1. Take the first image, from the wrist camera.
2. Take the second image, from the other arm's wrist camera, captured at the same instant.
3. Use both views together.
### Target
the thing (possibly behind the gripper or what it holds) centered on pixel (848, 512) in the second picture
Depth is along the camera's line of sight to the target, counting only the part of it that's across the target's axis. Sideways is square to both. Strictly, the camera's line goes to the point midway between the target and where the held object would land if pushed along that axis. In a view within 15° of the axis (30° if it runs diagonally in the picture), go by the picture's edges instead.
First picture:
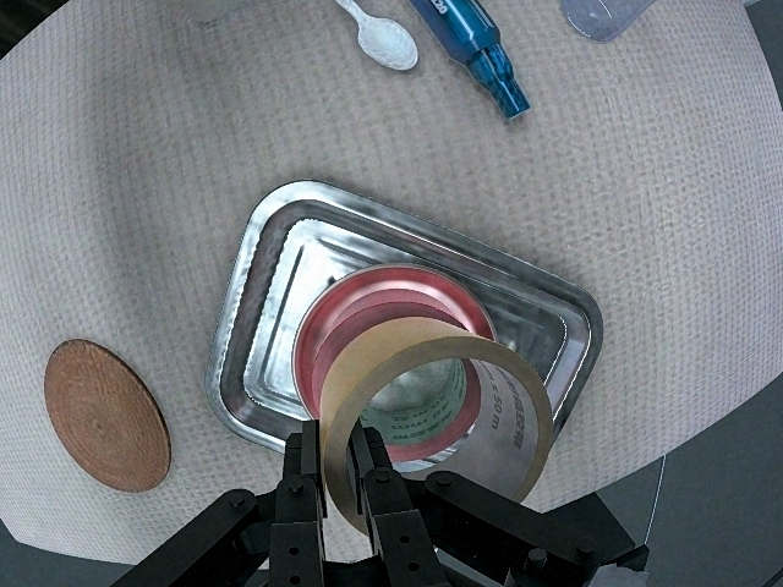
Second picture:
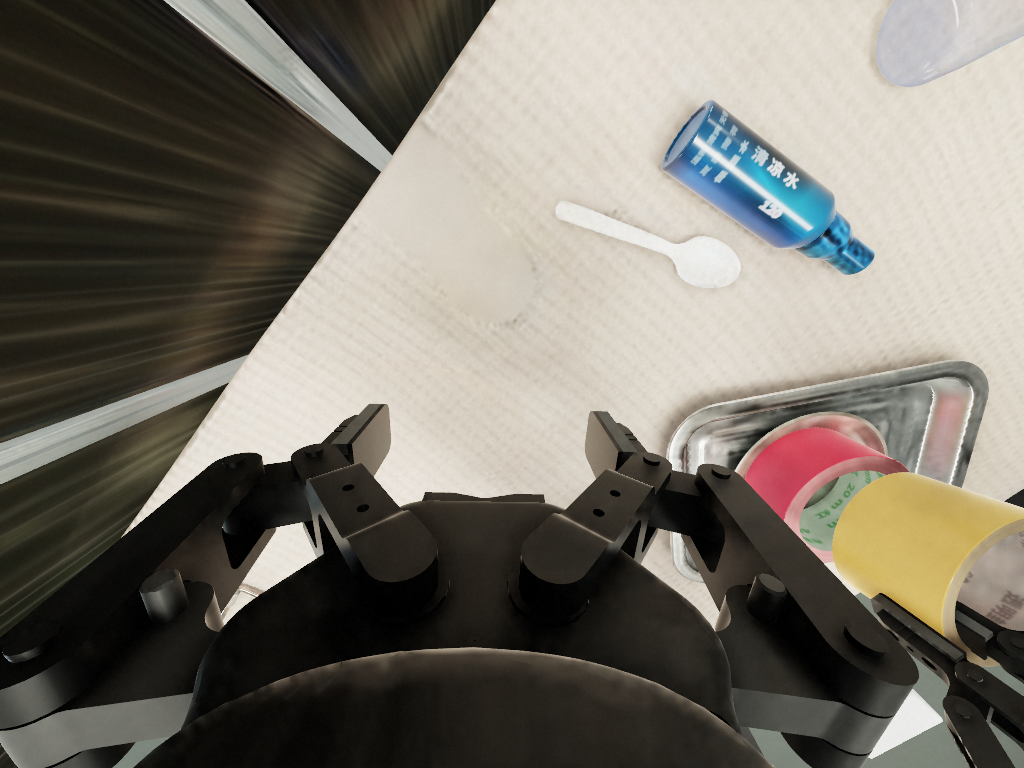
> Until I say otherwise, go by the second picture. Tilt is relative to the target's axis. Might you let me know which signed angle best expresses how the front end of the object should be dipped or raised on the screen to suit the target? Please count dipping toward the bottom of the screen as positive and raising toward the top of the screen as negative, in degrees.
-11°
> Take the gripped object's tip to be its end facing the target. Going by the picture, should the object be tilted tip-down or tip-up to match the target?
tip-up
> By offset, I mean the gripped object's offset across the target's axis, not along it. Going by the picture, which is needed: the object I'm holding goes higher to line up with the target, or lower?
lower
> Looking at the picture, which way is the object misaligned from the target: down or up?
Up
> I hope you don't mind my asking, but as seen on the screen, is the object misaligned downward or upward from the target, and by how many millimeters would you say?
Upward, 4.5 mm
